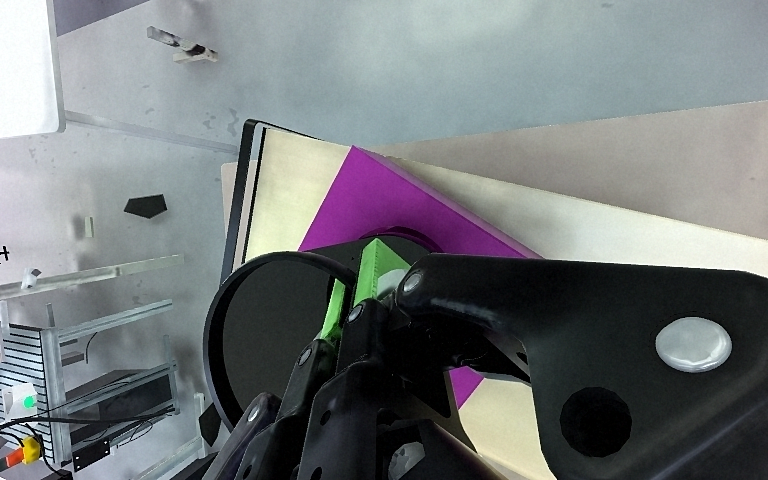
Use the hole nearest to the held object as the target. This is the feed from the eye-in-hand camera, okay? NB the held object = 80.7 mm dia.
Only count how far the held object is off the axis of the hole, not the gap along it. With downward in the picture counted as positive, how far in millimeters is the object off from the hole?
+2 mm
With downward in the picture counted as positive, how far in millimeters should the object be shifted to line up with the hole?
-2 mm
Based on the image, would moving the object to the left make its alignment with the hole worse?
No
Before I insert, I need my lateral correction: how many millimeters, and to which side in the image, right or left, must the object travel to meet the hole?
6 mm, left
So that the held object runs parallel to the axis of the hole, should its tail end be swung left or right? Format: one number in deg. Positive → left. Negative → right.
0
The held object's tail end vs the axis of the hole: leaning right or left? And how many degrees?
0°
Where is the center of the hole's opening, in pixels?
(394, 290)
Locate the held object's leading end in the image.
(393, 301)
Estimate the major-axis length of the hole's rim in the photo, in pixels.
130 px
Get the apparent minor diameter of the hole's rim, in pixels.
118 px
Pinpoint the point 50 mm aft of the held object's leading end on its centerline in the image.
(354, 327)
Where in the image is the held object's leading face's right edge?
(463, 308)
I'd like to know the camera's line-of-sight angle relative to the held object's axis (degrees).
25°
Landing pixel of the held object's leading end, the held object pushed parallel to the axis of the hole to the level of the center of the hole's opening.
(403, 294)
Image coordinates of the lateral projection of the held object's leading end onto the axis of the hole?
(383, 296)
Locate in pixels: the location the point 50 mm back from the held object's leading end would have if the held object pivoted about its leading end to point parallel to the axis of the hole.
(353, 327)
